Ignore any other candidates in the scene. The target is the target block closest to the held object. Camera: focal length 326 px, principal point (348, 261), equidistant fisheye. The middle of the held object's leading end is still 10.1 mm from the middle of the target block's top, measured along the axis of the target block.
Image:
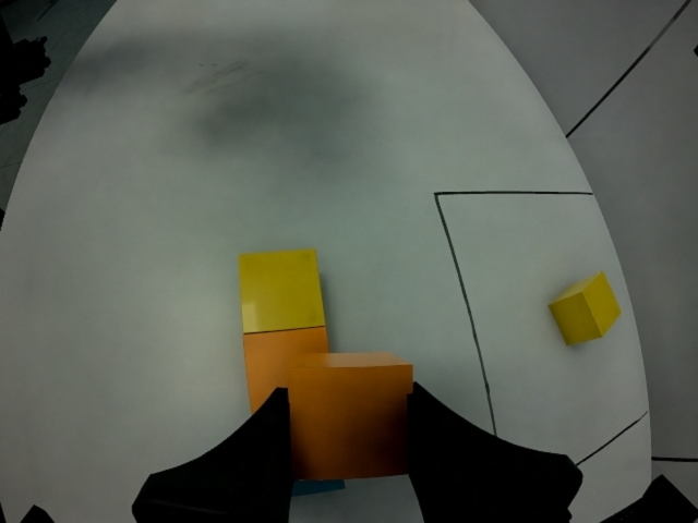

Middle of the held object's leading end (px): (343, 397)
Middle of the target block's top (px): (289, 372)
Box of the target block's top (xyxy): [241, 325, 338, 419]
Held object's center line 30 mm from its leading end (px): (349, 417)
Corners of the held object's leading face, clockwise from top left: (296, 353), (388, 351), (388, 436), (299, 439)
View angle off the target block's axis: 1.2 degrees
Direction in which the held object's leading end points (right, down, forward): [-0.08, 0.17, 0.98]
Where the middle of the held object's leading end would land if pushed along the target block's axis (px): (339, 396)
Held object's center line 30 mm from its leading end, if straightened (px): (358, 401)

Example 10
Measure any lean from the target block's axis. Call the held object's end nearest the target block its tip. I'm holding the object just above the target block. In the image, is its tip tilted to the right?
Yes

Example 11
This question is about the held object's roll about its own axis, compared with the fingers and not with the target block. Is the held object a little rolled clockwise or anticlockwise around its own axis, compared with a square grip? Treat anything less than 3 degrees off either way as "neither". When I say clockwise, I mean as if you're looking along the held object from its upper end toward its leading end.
neither

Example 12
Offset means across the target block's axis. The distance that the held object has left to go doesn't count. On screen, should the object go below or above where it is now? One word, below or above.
above

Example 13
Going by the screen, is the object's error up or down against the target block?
The error is down on the screen.

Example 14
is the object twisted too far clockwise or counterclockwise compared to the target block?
clockwise

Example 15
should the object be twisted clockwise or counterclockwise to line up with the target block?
counterclockwise

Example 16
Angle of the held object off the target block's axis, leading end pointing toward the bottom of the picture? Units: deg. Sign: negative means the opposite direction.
-11.1

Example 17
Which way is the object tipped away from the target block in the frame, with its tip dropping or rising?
rising
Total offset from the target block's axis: 25.8 mm
